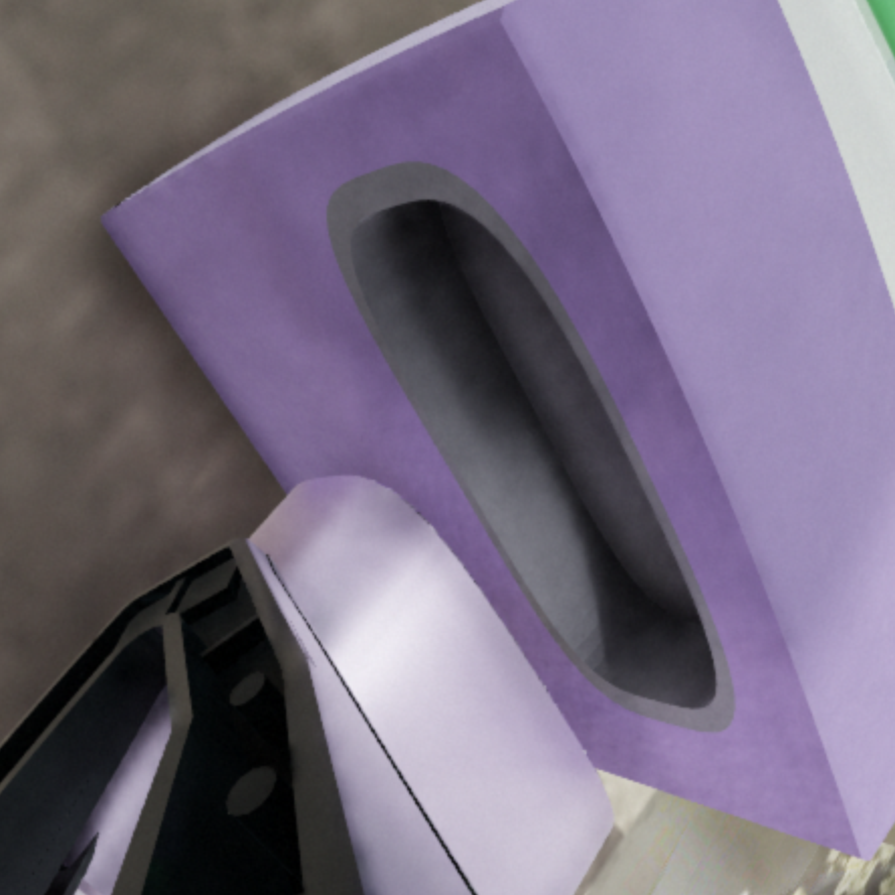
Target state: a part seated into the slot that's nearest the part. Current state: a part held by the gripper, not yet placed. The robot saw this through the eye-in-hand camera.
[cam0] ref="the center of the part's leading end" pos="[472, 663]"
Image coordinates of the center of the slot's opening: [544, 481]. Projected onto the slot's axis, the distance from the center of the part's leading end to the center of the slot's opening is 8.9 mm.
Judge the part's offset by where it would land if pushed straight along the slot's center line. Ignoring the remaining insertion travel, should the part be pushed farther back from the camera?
No.
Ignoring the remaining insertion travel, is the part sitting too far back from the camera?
Yes.
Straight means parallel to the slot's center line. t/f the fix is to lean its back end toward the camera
false
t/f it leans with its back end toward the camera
true
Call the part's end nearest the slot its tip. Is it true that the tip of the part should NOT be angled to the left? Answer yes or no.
yes
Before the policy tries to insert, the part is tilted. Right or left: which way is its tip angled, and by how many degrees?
Left, 7 degrees
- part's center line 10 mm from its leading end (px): [422, 734]
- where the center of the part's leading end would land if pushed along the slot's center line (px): [524, 608]
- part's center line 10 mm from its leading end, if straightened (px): [410, 729]
